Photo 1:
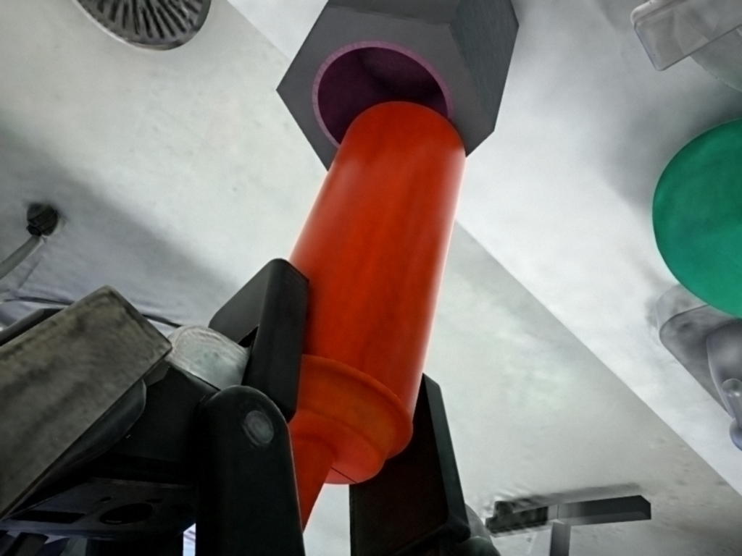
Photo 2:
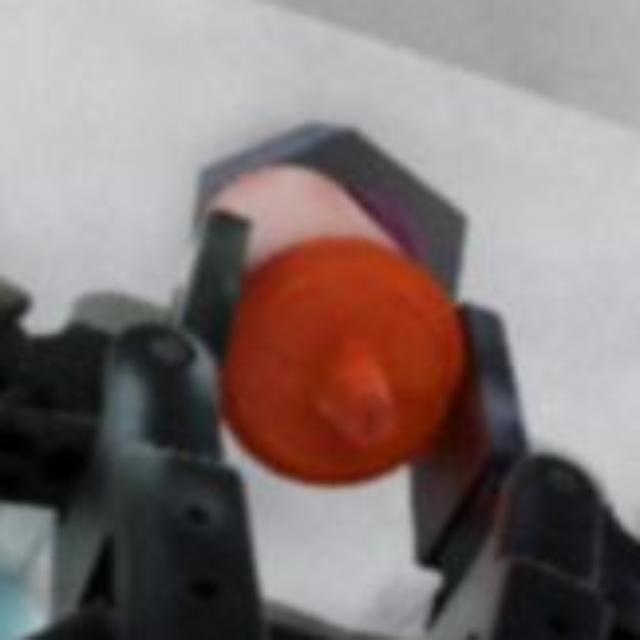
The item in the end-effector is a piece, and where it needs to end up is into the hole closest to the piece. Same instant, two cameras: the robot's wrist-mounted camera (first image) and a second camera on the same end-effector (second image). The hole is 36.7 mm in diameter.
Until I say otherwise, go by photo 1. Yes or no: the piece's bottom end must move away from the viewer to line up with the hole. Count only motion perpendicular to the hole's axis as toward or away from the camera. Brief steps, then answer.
Photo 1: leading end at (403, 156), hole at (381, 111)
Photo 2: leading end at (281, 251), hole at (334, 277)
Let g be the gap along the axis, d the offset away from photo 1's camera, and s the offset to the right in photo 1
s ≈ 10.6 mm
In photo 1 it looks 8.3 mm out along the axis: 0.59 g + 0.81 d - 0.04 s = 8.3
In photo 2 it looks -11.4 mm out along the axis: 0.21 g - 0.75 d - 0.62 s = -11.4
Solving: g = 4.3 mm, d = 7.6 mm
So: no
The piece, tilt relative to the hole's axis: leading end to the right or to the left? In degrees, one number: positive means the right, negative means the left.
-2
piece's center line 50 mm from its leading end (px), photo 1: (362, 282)
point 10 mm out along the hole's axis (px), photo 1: (371, 132)
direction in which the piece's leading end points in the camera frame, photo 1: [0.22, -0.70, 0.68]
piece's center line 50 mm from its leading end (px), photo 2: (309, 308)
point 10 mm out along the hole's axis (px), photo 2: (342, 284)
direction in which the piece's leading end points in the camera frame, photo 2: [-0.11, -0.12, 0.99]
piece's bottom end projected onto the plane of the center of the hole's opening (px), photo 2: (278, 248)
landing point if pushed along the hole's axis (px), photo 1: (407, 147)
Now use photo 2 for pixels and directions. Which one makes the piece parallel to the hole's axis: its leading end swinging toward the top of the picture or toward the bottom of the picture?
down
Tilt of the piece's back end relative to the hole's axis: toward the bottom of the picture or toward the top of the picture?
down
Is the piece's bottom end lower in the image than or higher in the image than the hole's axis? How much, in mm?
higher, 6.2 mm
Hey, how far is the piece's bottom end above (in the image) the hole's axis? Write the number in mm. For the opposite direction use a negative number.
6.2
